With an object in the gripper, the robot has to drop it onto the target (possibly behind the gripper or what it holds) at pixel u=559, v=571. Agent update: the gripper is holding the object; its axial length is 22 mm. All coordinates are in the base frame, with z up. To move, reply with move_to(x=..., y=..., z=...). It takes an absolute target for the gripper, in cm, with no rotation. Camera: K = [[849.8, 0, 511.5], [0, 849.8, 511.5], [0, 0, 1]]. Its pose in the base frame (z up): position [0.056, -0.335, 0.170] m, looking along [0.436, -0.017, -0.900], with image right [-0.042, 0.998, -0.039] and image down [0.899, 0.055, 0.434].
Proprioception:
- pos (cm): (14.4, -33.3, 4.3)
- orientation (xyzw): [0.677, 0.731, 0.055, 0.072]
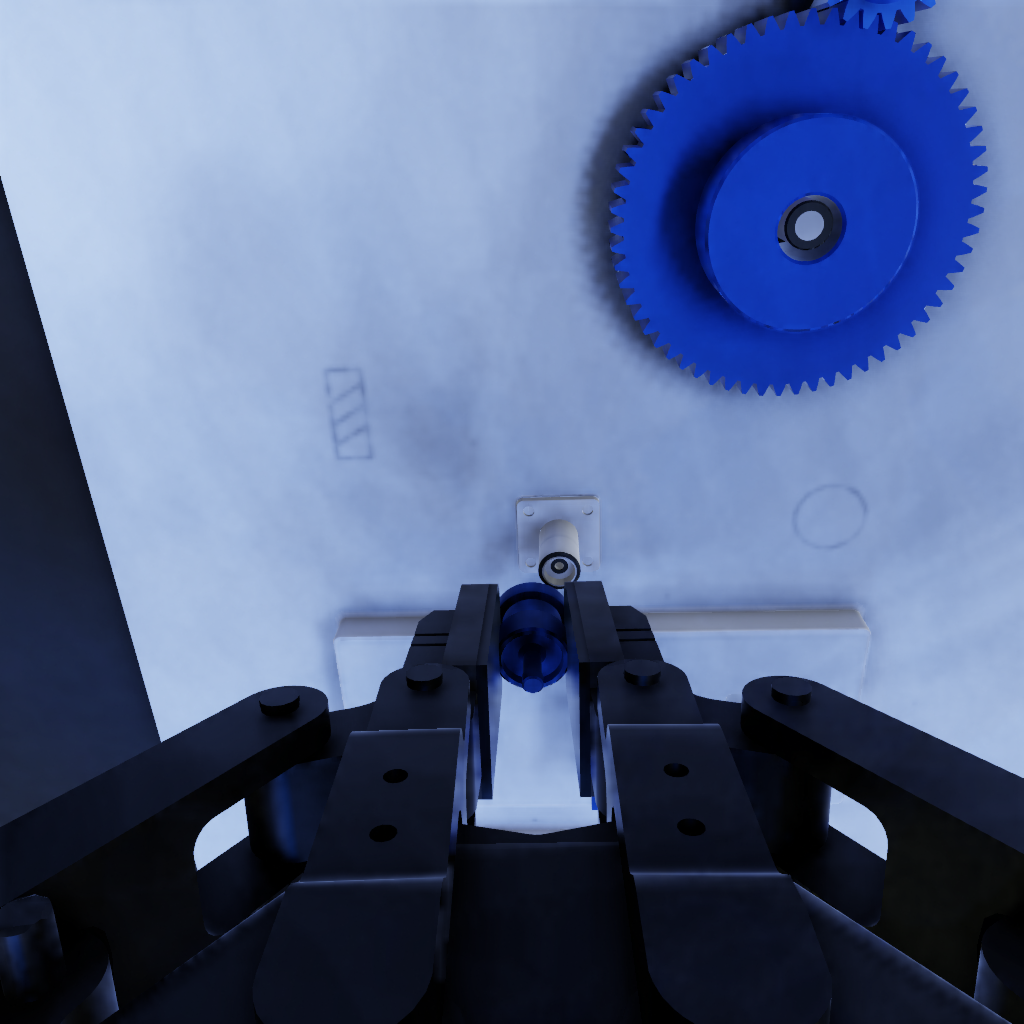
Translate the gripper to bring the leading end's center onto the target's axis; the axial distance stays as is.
move_to(x=13.8, y=-32.8, z=4.3)
